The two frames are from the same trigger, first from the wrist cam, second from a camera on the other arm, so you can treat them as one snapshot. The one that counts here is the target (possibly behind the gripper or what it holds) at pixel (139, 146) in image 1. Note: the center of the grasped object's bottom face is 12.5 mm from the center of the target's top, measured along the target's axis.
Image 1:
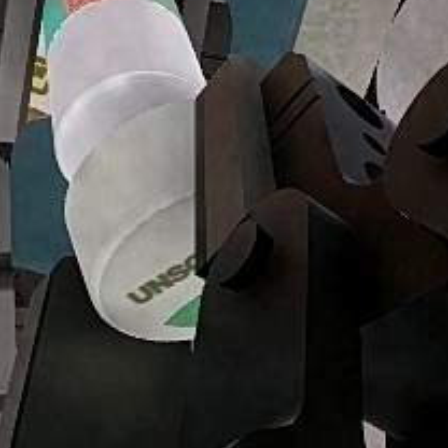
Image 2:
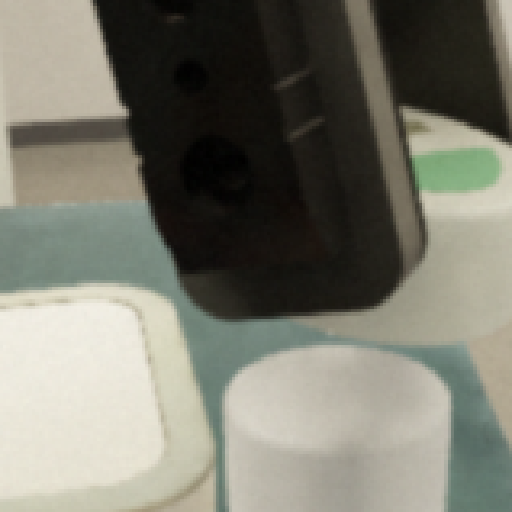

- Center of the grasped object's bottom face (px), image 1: x=180, y=190
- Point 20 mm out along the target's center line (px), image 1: x=160, y=241
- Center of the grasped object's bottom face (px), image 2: x=369, y=271
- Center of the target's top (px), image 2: x=337, y=389
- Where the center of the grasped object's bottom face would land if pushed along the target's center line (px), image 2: x=367, y=378
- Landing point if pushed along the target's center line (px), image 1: x=166, y=135

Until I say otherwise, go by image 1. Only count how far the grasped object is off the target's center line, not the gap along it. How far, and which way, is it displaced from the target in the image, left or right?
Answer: 4 mm right

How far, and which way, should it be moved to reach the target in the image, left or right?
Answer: 4 mm left

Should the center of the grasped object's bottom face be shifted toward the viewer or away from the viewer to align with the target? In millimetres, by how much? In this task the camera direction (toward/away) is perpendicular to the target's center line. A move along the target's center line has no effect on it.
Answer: 1 mm away

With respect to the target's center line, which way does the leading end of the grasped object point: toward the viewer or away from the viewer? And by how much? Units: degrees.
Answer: 7° toward

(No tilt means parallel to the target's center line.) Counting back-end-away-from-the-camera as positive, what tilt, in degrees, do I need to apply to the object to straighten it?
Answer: -7 degrees

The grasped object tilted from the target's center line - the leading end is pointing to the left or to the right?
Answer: Left

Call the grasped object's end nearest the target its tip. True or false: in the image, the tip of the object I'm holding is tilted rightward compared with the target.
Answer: False
